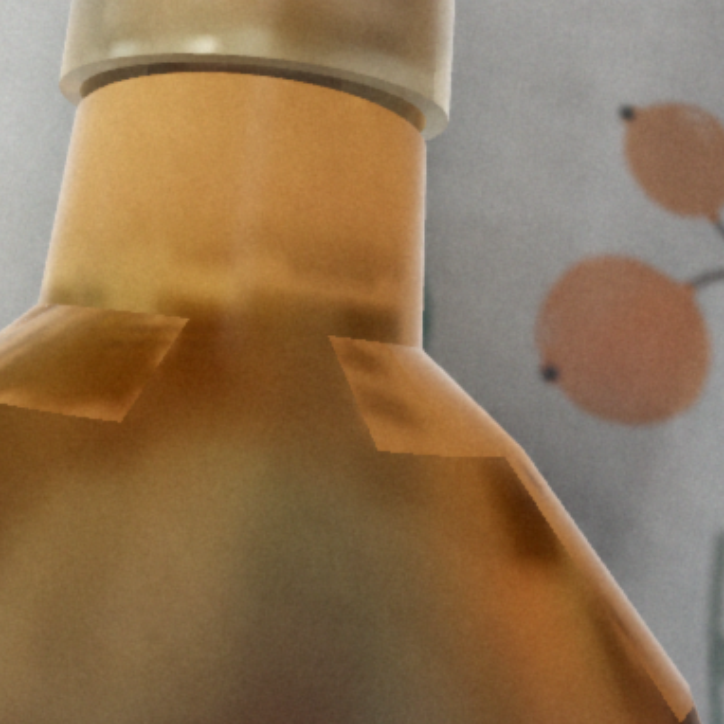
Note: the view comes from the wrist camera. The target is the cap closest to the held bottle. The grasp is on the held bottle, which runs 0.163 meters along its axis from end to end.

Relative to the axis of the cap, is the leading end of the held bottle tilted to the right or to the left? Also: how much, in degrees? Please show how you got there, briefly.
Leading end at (247,147)
30 mm back along its center line: (212,464)
If it were straight, that would be at (217,452)
The difference has a component of 3.1 px to the left
At about 10.78 px/mm, that's 3.1 / 10.78 = 0.3 mm
Its rear end leans asin(0.3 / 30) = 1° that way, so its leading end points to the right
Answer: Right, 1°

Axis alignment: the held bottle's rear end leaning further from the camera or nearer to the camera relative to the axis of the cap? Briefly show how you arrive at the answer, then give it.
If it were straight, the held bottle would be seen about 80° from end-on
It's seen about 72° from end-on
Its rear end leans 80 - 72 = 8° nearer to the camera, so its leading end points further from the camera
Answer: Nearer

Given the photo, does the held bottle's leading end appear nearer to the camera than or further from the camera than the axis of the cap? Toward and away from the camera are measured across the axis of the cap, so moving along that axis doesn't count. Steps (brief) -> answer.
Leading end at (247,147), cap at (250,117)
Gap along the axis ≈ 3.6 mm
Pushed straight in, it lands at (250,113)
Its miss has a component of 4.1 px nearer to the camera
Scale that way ≈ 2.17 px/mm
Offset = 4.1 / 2.17 = 1.9 mm
Answer: Nearer

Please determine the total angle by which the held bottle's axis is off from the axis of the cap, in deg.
8°
